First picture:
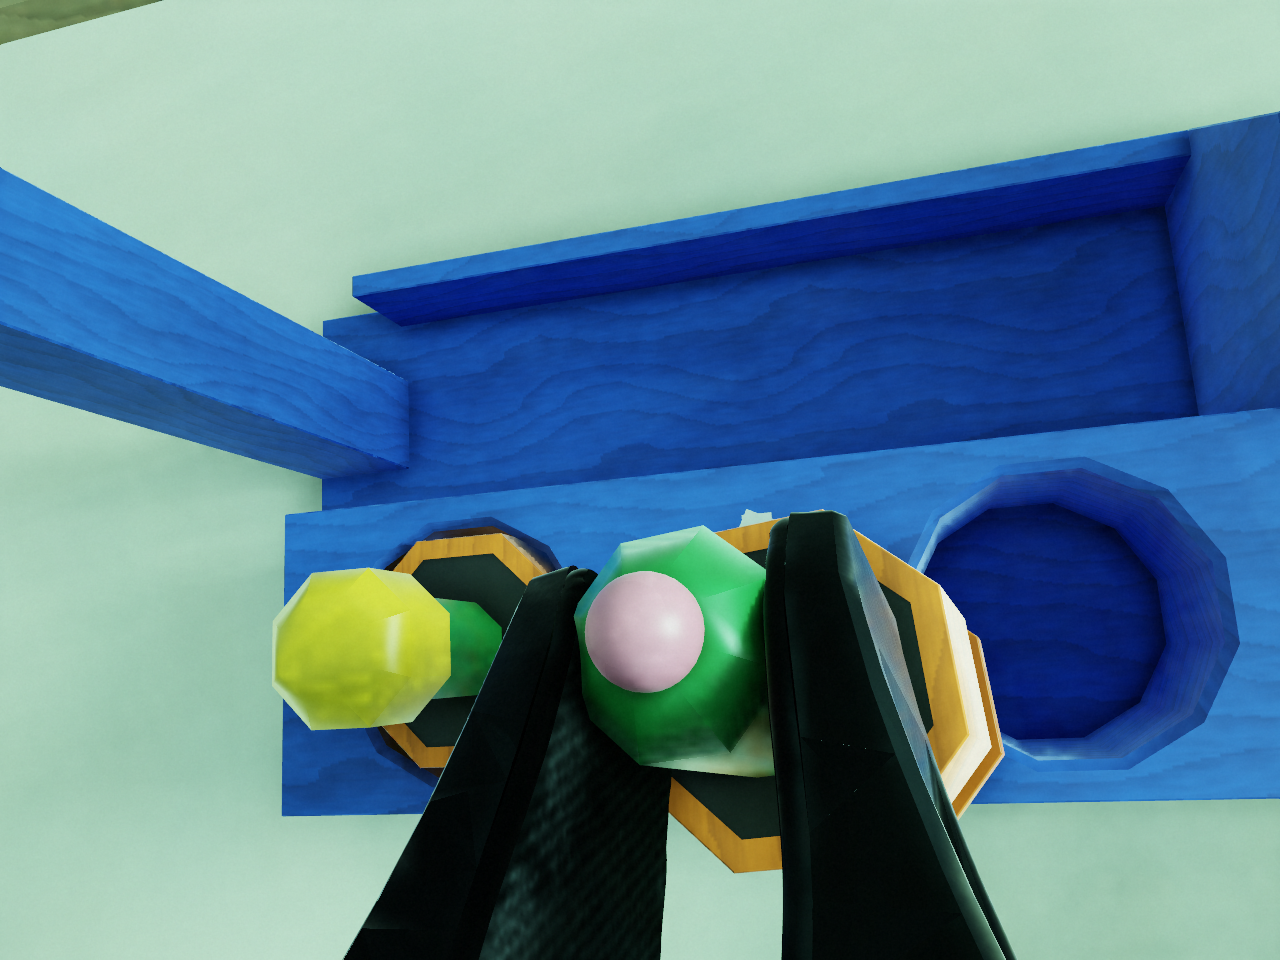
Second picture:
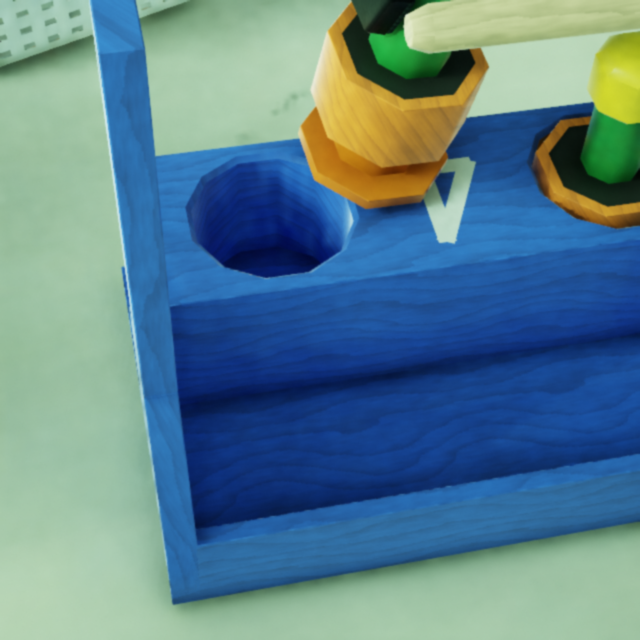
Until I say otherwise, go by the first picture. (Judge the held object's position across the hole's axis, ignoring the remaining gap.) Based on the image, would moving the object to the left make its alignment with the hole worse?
Yes

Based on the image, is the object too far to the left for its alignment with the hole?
Yes

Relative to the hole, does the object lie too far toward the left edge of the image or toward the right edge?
It lies too far toward the left edge.

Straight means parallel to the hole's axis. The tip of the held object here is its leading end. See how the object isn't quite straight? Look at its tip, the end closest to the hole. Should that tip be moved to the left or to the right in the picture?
Left

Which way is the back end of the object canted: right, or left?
It's canted left.

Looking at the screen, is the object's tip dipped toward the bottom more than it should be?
Yes

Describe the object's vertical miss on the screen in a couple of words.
Too far down

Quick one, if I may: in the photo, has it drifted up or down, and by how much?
Down, 15.7 mm

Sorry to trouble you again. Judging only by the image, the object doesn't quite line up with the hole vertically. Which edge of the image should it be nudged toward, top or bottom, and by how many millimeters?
Top, 15.7 mm
